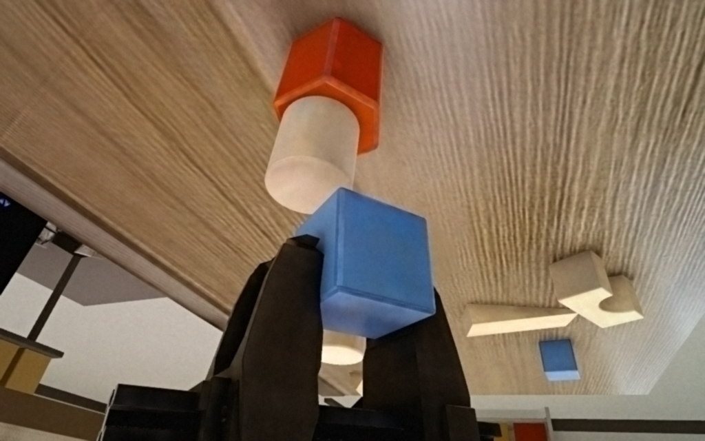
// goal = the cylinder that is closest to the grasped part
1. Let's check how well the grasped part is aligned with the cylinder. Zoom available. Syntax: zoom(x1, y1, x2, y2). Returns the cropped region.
zoom(180, 60, 560, 440)
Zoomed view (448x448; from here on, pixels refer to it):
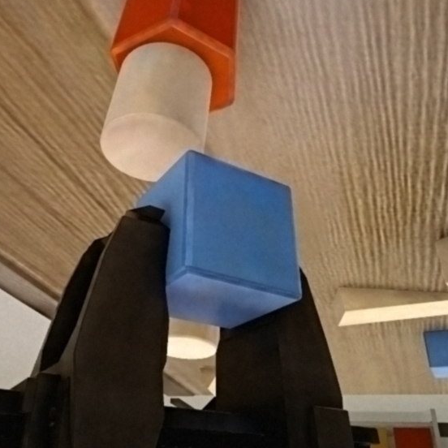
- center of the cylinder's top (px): (151, 151)
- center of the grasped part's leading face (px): (211, 193)
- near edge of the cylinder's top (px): (153, 115)
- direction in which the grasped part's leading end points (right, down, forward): [0.01, -0.85, 0.53]
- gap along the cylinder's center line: 15 mm
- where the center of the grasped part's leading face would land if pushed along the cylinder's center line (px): (215, 147)
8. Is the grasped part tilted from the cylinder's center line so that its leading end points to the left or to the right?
left
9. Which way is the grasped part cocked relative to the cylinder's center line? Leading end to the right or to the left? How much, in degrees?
left, 5°
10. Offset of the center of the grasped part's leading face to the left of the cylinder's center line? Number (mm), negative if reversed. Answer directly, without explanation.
-17
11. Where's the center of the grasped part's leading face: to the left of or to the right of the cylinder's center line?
right
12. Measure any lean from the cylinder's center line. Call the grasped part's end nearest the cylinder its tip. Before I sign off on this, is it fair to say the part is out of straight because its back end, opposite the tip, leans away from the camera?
Yes
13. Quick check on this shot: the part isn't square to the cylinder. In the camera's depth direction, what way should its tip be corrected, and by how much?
Away from the camera, 4°
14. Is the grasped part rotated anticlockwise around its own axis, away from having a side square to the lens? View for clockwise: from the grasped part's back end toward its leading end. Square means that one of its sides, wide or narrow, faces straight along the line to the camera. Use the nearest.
no
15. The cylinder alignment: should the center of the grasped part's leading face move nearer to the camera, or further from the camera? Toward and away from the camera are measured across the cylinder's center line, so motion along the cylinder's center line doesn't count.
further
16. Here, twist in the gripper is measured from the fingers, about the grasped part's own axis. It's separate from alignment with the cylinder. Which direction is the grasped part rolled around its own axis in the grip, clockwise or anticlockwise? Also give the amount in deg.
anticlockwise, 1°
